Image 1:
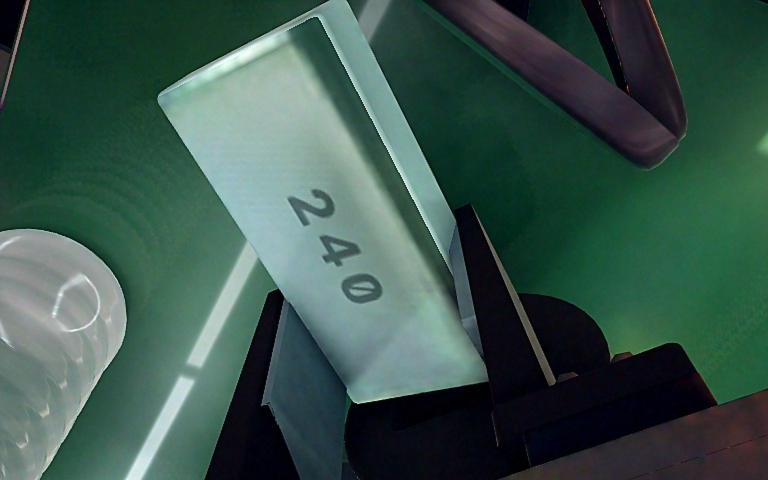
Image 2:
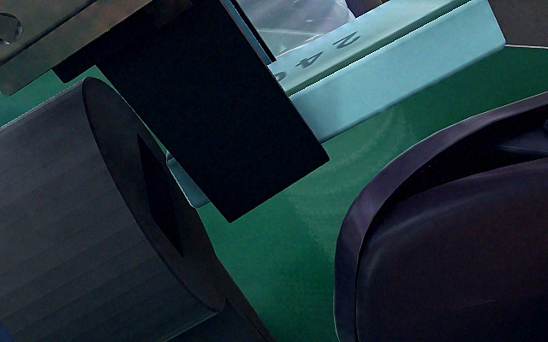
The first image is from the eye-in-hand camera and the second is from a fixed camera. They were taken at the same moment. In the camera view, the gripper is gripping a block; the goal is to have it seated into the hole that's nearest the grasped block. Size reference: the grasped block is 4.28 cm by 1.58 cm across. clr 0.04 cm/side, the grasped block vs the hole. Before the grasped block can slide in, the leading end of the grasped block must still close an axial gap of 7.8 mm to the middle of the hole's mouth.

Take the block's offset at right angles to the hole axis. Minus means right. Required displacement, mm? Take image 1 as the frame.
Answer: -6 mm

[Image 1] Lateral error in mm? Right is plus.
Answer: -6 mm

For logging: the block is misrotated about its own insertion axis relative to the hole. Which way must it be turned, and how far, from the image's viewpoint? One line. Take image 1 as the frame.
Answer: counterclockwise 16 degrees

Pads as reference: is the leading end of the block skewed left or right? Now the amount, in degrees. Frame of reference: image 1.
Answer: 1° left

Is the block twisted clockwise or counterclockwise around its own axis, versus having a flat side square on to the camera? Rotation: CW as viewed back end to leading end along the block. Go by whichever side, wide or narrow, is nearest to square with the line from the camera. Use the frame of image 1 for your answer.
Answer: clockwise

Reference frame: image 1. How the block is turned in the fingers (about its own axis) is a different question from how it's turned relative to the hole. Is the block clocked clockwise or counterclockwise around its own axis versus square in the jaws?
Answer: clockwise

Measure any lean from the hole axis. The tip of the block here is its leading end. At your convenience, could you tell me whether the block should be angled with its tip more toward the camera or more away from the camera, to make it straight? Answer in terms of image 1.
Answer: Away

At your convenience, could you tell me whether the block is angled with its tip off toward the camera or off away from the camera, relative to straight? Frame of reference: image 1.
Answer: Toward
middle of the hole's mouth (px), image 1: [467, 383]
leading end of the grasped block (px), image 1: [433, 373]
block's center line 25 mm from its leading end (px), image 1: [388, 296]
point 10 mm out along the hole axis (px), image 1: [452, 355]
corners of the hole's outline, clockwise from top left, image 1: [391, 389], [541, 334], [555, 375], [391, 433]
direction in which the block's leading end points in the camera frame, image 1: [0.45, 0.81, 0.38]
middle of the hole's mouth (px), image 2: [159, 192]
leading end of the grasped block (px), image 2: [178, 162]
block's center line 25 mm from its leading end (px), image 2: [259, 119]
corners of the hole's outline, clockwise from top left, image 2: [136, 130], [166, 171], [184, 260], [150, 216]
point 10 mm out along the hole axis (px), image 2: [191, 174]
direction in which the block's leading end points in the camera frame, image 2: [-0.88, 0.46, 0.07]
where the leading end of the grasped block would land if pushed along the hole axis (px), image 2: [154, 176]
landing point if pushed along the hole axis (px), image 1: [445, 394]

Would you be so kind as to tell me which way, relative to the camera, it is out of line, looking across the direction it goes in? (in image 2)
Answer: Away from the camera
